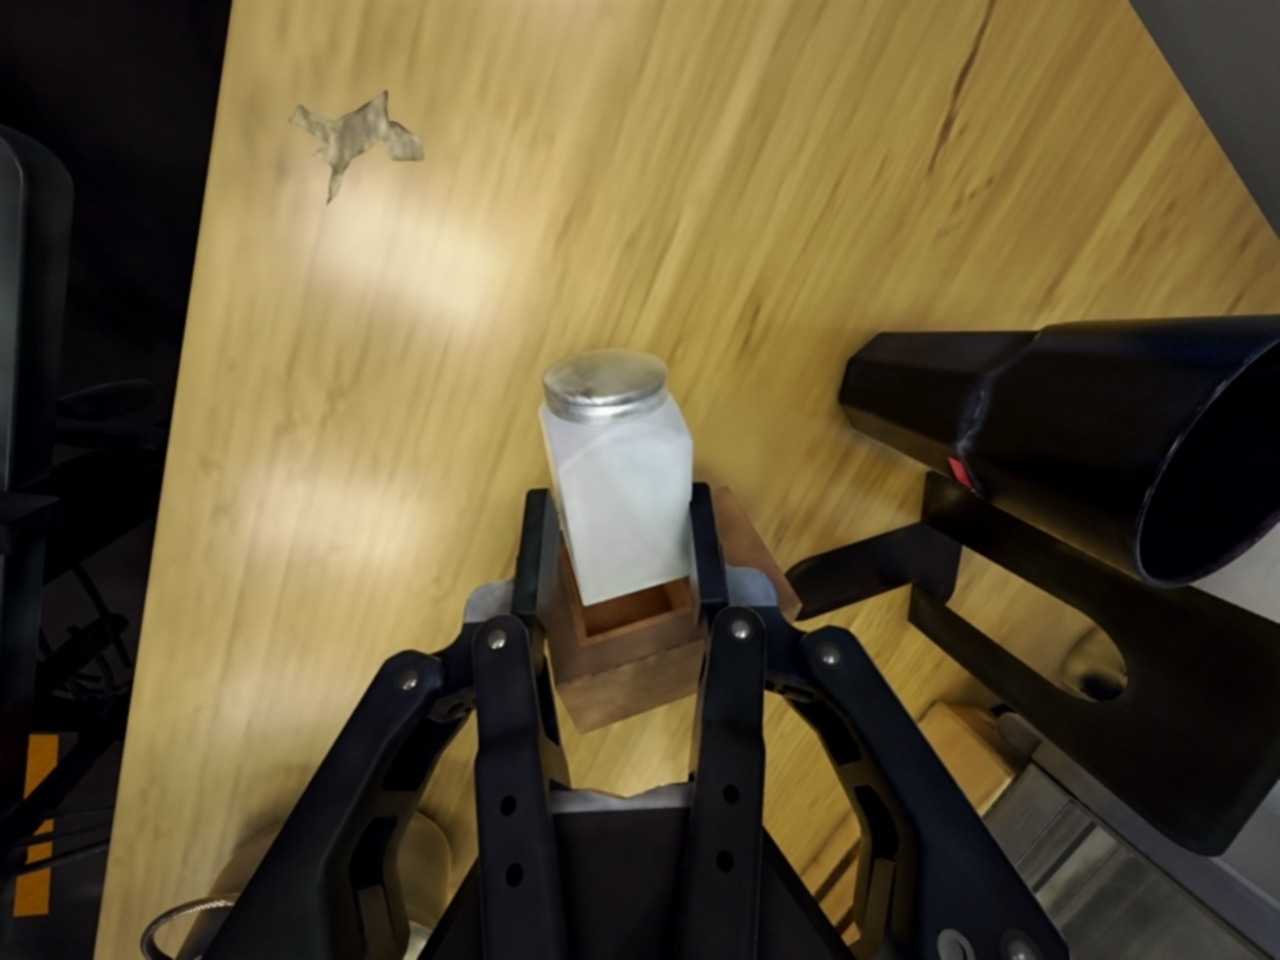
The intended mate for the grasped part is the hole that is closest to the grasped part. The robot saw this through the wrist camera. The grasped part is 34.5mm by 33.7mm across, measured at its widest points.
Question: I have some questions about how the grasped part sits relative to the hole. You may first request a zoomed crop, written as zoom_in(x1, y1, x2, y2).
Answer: zoom_in(460, 280, 930, 750)
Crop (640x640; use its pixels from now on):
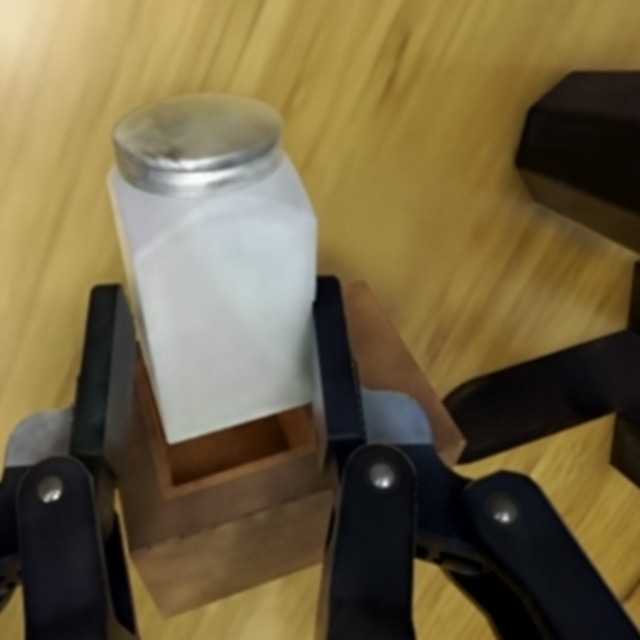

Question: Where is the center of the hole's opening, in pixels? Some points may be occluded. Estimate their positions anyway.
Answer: (224, 401)

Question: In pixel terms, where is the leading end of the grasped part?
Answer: (221, 373)

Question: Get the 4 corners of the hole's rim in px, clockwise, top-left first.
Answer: (141, 366), (268, 330), (317, 441), (171, 488)

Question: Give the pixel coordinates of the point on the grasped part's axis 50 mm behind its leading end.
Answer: (204, 195)

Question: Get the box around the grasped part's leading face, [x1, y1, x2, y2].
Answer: [140, 315, 313, 446]

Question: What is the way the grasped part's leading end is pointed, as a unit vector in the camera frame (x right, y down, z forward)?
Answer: [0.05, 0.81, 0.59]

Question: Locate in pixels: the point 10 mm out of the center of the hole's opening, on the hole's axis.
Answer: (222, 380)

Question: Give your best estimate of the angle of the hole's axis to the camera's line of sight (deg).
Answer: 31°

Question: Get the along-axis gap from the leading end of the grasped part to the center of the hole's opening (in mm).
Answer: 9 mm

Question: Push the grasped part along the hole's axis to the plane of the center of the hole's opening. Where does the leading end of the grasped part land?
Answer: (223, 393)

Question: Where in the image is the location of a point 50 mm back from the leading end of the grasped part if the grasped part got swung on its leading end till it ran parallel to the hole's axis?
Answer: (204, 224)

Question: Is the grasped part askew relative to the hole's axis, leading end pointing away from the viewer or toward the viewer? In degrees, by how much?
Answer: toward, 11°

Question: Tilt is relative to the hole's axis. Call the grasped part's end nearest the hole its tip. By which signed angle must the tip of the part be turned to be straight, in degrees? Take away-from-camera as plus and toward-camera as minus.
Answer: +11°

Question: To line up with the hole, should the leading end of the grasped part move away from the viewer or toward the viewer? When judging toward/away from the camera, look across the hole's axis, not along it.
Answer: toward

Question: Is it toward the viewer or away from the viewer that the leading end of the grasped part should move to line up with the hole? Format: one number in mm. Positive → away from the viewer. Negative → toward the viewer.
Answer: -3

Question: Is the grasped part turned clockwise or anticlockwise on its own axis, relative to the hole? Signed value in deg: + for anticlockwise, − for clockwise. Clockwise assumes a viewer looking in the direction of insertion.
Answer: 1

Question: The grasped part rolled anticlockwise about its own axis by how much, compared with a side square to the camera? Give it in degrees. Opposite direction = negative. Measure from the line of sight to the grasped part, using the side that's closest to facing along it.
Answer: 13

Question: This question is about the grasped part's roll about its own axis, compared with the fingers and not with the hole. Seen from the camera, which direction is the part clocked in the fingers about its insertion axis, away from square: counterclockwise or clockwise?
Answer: counterclockwise

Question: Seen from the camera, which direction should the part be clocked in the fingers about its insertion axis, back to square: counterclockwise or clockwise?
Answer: clockwise

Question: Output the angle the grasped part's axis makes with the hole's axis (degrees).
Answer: 11°

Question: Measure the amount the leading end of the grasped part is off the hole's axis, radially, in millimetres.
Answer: 3 mm
